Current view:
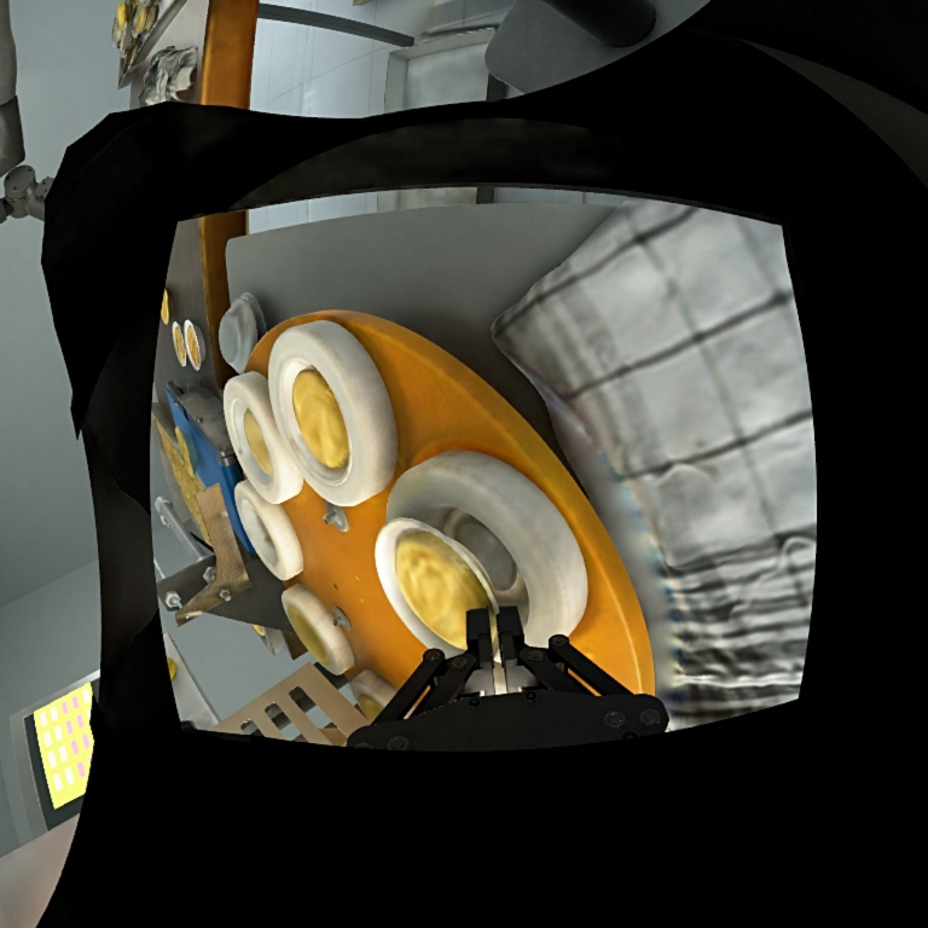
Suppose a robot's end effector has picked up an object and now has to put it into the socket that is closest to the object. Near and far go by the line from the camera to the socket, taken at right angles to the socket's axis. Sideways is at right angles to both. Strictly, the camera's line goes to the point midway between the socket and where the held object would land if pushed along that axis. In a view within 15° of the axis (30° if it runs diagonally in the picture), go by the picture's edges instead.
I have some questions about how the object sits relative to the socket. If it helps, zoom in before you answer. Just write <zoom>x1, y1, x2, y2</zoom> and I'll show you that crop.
<zoom>290, 480, 540, 730</zoom>
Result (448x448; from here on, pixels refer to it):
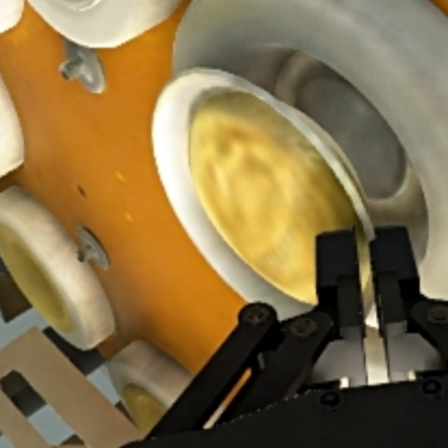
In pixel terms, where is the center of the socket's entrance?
(310, 172)
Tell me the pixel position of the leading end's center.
(295, 182)
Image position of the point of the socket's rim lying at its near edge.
(383, 117)
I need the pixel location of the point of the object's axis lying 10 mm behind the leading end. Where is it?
(267, 202)
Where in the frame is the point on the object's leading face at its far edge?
(255, 211)
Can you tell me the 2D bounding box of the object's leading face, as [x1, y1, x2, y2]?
[225, 93, 373, 263]
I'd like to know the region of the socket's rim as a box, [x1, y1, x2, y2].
[214, 44, 428, 287]
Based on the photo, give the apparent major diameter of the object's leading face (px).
196
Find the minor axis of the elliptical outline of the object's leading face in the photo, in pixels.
110
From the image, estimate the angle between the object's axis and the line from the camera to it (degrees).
56
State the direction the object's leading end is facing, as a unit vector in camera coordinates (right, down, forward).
[0.65, -0.34, 0.68]
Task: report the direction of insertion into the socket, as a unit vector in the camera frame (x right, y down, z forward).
[0.67, -0.36, 0.65]
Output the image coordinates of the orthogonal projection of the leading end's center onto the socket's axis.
(304, 177)
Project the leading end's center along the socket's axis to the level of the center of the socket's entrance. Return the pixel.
(301, 177)
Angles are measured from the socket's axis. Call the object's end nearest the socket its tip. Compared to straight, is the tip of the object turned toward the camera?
No
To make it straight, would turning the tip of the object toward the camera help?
Yes
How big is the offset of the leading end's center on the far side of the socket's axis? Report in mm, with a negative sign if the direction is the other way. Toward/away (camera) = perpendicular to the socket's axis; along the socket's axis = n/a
4.6
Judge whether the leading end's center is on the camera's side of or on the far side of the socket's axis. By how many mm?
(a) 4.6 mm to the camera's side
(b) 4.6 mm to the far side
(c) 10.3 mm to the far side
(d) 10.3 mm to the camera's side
b
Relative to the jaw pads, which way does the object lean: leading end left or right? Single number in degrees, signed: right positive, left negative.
43
